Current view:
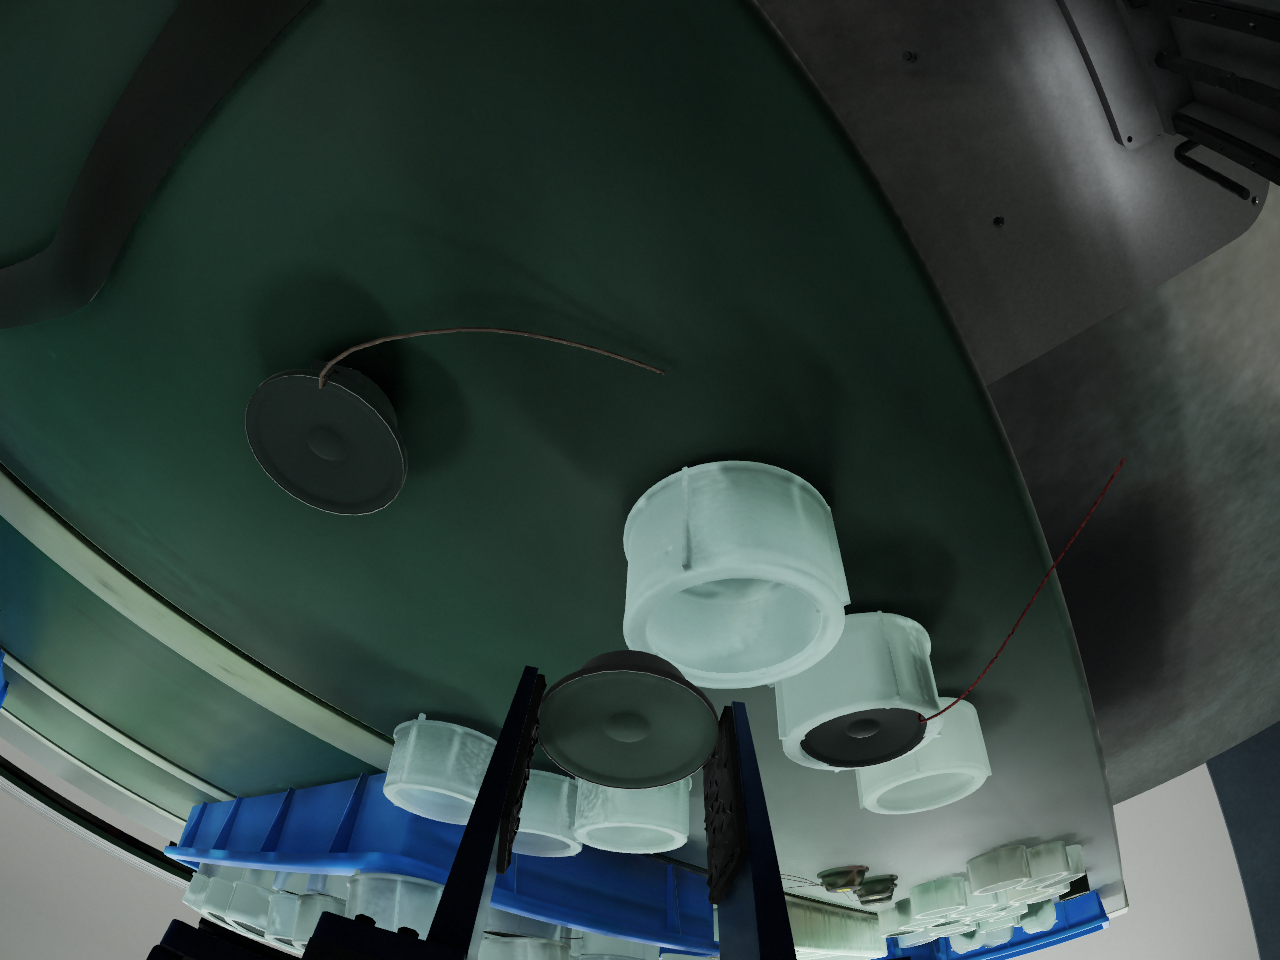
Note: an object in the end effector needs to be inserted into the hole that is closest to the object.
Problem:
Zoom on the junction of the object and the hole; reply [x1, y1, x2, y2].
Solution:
[340, 350, 910, 920]
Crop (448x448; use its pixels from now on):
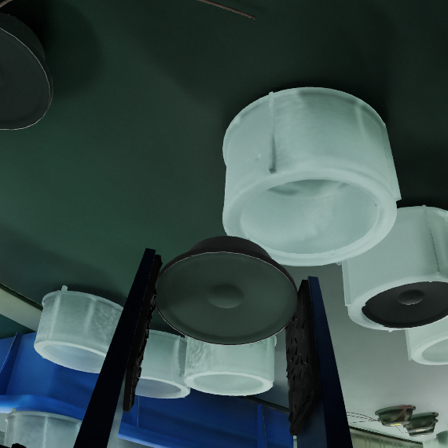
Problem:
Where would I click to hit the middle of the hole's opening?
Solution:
(310, 224)
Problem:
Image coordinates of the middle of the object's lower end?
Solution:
(228, 265)
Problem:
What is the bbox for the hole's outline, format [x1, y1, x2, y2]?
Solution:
[241, 180, 379, 259]
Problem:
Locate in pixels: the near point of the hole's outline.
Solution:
(315, 180)
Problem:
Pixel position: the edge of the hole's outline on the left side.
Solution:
(240, 224)
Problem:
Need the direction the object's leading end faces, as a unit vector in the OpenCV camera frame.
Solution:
[0.04, -0.44, 0.90]
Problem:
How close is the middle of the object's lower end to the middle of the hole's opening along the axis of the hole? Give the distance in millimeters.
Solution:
6.0 mm
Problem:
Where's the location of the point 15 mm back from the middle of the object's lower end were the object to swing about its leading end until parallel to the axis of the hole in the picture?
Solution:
(226, 300)
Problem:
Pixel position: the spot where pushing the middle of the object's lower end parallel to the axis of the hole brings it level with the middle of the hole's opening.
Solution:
(229, 252)
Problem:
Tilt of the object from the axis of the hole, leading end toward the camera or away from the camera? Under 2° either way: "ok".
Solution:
Away
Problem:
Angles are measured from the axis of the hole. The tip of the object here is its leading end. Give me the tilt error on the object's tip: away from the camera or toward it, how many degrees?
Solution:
Away from the camera, 16°
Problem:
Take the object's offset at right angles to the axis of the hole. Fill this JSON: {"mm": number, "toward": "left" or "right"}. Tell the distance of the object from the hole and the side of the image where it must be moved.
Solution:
{"mm": 30.0, "toward": "right"}
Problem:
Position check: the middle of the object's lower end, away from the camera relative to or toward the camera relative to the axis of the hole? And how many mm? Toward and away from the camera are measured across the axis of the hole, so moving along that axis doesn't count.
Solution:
Away, 19.8 mm
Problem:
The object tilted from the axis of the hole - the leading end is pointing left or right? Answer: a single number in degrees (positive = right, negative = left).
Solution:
-1
